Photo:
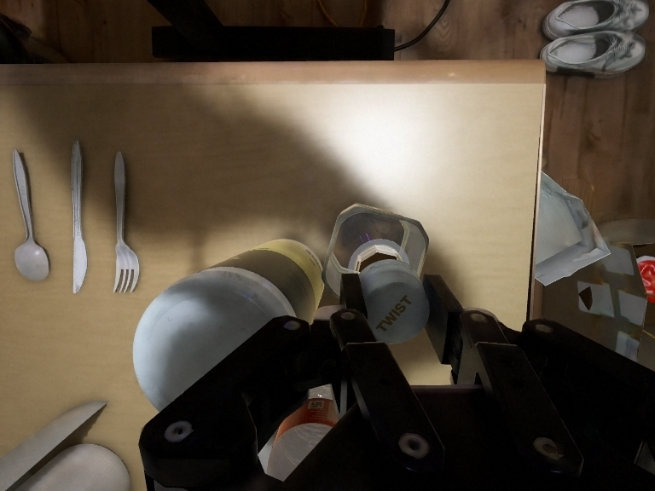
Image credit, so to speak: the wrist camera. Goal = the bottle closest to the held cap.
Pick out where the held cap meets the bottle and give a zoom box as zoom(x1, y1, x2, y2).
zoom(300, 230, 450, 380)
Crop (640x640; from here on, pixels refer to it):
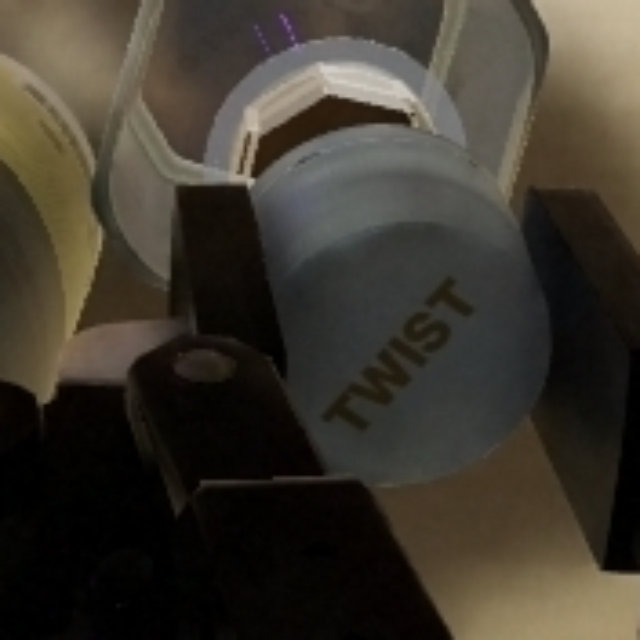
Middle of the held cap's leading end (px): (366, 257)
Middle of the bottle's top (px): (346, 197)
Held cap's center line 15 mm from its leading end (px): (390, 325)
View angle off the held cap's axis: 28 deg
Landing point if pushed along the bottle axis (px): (362, 245)
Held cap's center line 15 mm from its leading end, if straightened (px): (379, 292)
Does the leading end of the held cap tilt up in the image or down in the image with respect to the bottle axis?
Up
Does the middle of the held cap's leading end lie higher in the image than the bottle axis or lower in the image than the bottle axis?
Lower
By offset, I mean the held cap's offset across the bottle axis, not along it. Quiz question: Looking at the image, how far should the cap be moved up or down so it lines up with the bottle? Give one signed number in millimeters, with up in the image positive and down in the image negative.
+5 mm
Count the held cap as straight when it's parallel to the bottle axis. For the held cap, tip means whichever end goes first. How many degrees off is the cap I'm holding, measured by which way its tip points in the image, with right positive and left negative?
-5°
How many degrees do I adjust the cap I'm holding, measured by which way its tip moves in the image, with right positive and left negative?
5°
